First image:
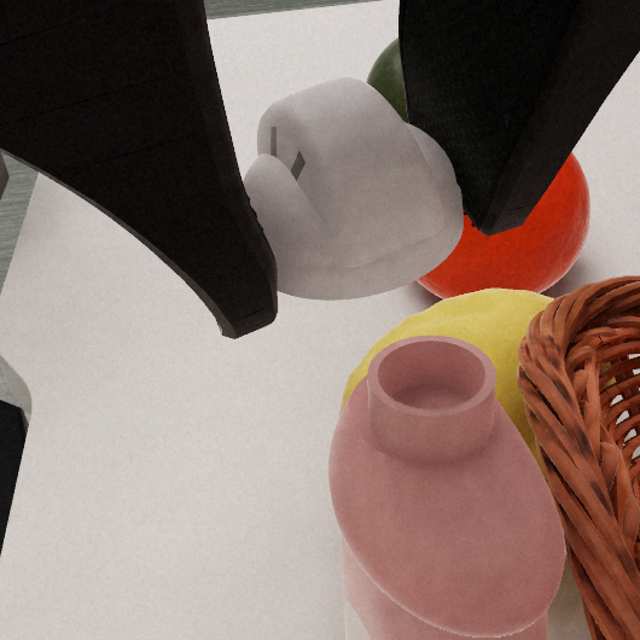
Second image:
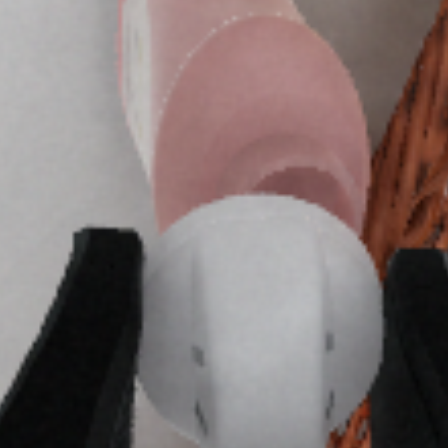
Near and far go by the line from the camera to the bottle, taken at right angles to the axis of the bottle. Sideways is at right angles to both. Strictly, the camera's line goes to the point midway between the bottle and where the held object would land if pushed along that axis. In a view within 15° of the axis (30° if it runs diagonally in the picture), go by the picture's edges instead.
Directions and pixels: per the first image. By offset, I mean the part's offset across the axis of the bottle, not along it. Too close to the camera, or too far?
Too close.
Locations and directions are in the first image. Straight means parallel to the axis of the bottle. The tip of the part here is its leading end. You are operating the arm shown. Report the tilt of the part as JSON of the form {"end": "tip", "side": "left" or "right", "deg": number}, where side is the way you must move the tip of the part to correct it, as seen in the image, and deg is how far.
{"end": "tip", "side": "left", "deg": 5.4}
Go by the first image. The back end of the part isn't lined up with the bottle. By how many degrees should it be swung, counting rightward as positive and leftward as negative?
+5.4°
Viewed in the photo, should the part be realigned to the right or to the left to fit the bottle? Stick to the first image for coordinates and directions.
Right
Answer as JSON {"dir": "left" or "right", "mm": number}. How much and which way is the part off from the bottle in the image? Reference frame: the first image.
{"dir": "left", "mm": 10}
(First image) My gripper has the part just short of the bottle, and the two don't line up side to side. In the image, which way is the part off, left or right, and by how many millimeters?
Left, 10 mm
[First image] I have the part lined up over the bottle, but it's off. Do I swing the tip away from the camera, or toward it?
Toward the camera.
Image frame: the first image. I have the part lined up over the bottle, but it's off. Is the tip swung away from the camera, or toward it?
Away from the camera.
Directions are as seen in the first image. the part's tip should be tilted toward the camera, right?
yes
